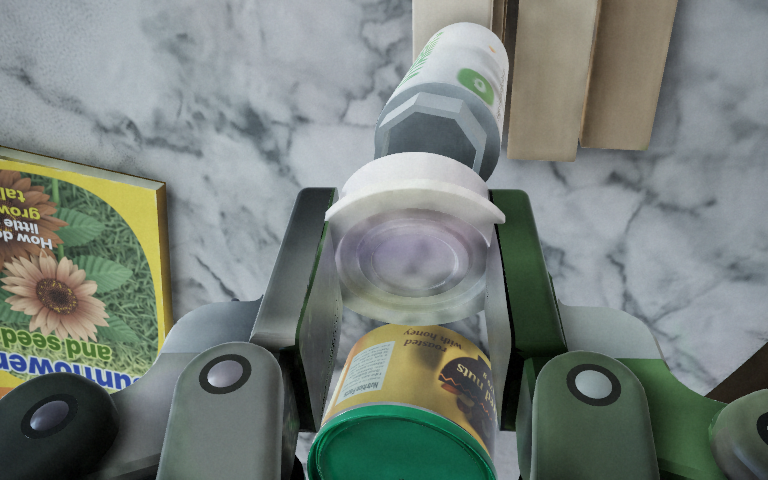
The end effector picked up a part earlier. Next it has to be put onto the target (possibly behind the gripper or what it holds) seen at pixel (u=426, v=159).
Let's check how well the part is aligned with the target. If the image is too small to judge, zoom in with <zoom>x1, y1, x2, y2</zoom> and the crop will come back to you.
<zoom>290, 20, 580, 310</zoom>
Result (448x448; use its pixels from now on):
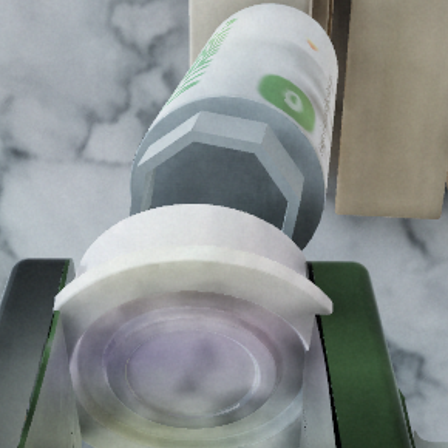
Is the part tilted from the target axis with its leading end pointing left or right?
left
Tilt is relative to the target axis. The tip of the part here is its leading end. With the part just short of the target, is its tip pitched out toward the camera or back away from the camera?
Out toward the camera
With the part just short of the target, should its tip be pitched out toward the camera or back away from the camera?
Back away from the camera
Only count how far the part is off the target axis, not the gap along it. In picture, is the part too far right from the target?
Yes
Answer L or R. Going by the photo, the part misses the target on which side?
R
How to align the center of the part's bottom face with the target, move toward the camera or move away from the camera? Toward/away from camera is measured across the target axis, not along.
toward
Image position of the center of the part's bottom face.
[193, 297]
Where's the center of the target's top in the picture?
[211, 215]
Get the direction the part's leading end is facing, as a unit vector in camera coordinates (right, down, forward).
[0.06, -0.72, 0.69]
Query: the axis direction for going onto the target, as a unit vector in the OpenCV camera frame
[0.20, -0.48, 0.85]
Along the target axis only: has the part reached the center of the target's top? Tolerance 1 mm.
no
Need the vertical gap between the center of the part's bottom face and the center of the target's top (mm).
18.4
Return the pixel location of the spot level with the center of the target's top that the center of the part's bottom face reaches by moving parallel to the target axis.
[214, 237]
